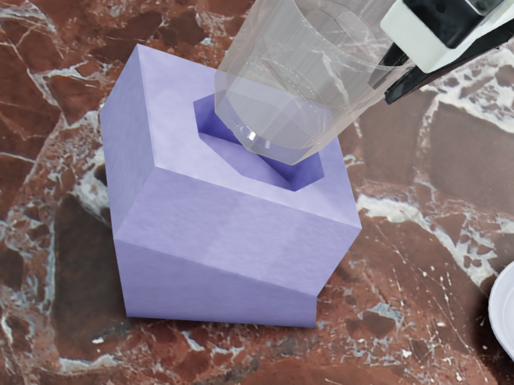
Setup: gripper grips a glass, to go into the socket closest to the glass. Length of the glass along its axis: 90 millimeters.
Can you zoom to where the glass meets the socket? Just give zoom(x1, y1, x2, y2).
zoom(140, 0, 440, 300)
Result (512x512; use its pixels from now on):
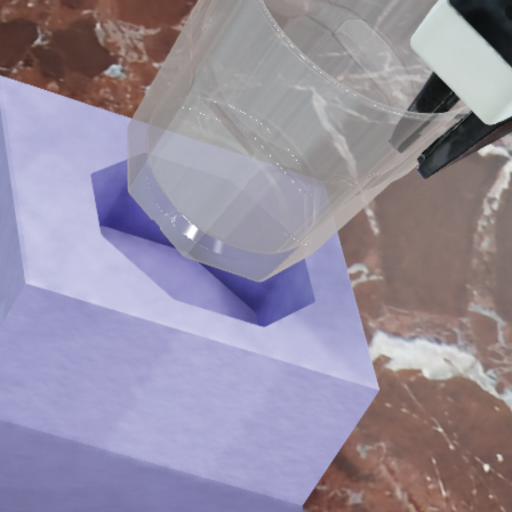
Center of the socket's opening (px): x=203, y=237
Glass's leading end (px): x=217, y=193
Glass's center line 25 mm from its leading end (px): x=258, y=142
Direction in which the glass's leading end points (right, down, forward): [-0.47, 0.57, 0.67]
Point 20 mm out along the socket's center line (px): x=234, y=186
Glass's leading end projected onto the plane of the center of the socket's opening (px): x=206, y=212
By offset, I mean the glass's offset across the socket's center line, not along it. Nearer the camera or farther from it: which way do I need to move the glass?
Nearer the camera.
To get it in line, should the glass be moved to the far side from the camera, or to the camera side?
To the camera side, 13.4 mm.
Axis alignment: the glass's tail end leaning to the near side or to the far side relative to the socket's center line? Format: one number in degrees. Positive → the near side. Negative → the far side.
+11
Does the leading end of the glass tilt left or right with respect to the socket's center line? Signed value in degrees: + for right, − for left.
-6
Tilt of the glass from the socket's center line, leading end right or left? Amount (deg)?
6° left
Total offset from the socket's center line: 13.8 mm
